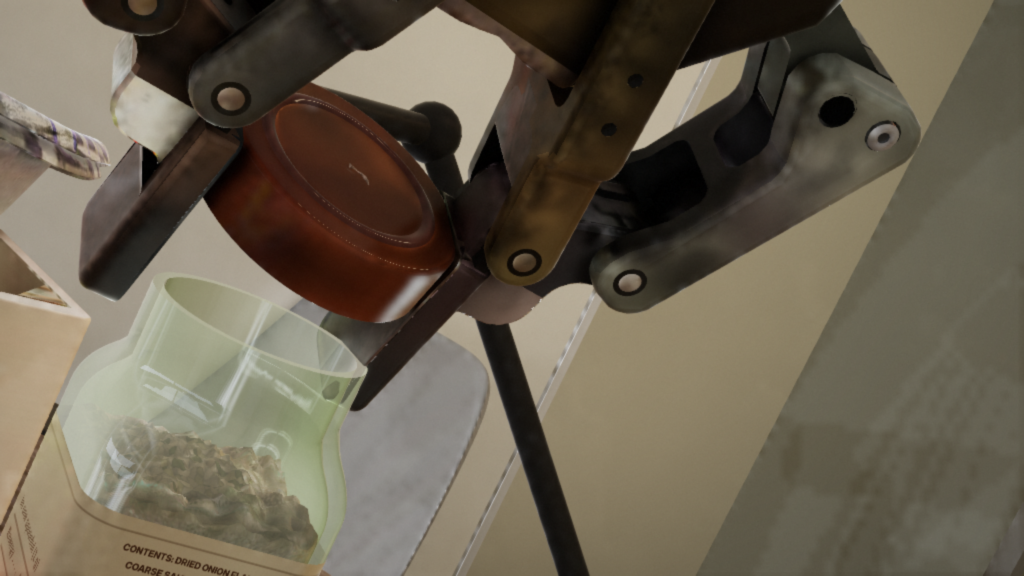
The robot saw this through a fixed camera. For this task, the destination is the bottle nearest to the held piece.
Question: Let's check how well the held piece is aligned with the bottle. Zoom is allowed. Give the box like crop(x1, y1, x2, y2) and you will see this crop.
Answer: crop(50, 50, 490, 490)
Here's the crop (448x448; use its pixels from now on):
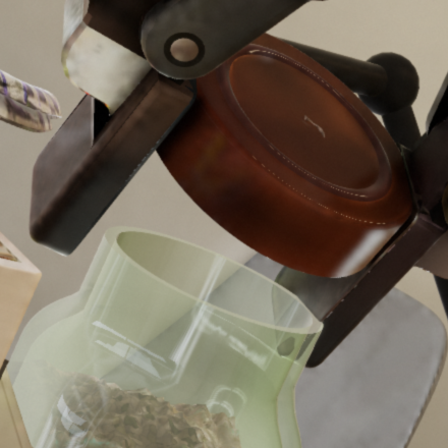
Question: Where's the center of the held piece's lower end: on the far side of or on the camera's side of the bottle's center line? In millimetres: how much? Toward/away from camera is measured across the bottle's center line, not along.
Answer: far side, 0.3 mm
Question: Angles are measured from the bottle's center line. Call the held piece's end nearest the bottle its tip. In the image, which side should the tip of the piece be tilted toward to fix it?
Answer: Right
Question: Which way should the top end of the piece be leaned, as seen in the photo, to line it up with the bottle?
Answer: Left
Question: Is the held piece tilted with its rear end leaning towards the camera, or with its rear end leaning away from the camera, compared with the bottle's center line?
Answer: towards
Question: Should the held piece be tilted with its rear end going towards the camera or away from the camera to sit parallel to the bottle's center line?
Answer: away
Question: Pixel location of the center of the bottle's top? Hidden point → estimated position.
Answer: (215, 278)
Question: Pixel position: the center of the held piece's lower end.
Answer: (261, 172)
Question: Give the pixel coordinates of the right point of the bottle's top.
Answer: (324, 327)
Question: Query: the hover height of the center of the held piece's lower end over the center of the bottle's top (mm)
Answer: 19.2 mm
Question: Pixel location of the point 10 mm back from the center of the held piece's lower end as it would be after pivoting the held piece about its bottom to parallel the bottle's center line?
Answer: (287, 116)
